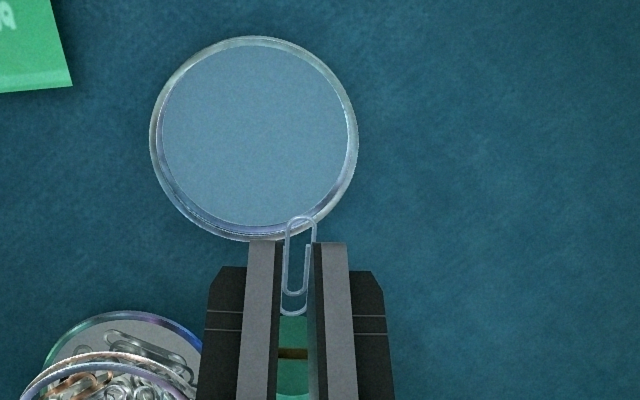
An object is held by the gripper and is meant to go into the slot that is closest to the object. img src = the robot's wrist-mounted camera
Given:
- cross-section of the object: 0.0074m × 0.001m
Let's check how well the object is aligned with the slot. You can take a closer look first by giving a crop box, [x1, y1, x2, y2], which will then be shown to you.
[150, 130, 420, 400]
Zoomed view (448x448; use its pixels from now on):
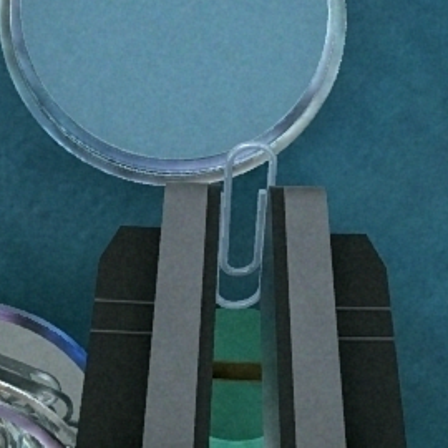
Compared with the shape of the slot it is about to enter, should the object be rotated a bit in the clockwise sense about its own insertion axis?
Yes
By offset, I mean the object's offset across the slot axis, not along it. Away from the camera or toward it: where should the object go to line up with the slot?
Away from it
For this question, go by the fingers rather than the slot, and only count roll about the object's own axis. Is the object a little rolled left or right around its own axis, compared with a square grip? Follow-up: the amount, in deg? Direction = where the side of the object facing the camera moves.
right, 9 deg
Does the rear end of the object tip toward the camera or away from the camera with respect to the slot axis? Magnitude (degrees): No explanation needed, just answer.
away, 14 deg
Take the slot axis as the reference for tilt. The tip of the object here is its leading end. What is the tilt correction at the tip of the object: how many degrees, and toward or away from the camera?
14° away from the camera
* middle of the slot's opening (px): (236, 371)
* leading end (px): (237, 307)
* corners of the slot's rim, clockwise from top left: (206, 361), (266, 364), (265, 381), (205, 378)
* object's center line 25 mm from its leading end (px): (247, 160)
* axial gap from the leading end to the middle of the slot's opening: 27.6 mm
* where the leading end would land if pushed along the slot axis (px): (229, 402)
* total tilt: 14 deg
